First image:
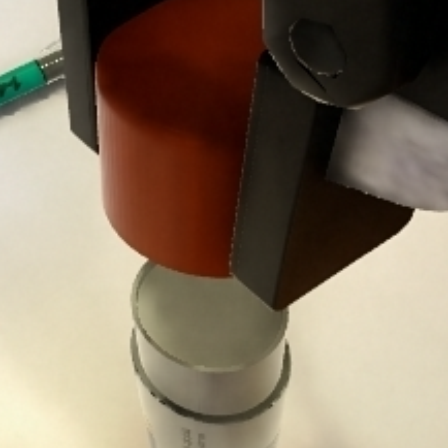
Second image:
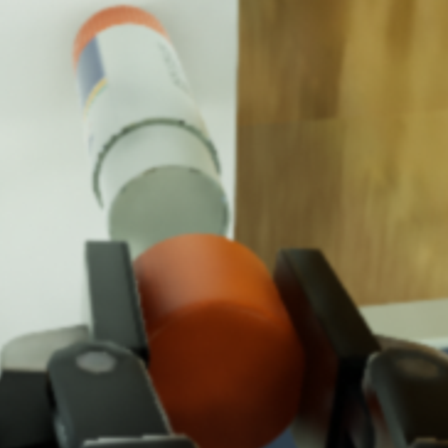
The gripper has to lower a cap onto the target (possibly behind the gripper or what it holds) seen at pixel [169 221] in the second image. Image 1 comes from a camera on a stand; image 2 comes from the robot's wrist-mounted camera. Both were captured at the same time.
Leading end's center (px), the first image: [205, 194]
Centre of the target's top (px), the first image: [206, 302]
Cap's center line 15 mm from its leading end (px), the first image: [211, 118]
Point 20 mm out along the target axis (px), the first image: [205, 241]
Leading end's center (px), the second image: [194, 309]
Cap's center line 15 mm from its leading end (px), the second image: [206, 353]
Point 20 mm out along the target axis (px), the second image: [184, 274]
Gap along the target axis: 32 mm
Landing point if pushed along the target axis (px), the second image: [168, 219]
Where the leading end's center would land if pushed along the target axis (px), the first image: [208, 300]
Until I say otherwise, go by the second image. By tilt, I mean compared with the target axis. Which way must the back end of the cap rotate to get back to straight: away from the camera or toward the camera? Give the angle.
Away from the camera, 7°
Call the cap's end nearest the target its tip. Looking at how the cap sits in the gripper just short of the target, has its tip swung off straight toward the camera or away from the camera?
Its tip has swung 7° away from the camera.
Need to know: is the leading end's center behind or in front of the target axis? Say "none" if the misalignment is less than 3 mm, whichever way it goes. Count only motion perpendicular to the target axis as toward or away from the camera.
none
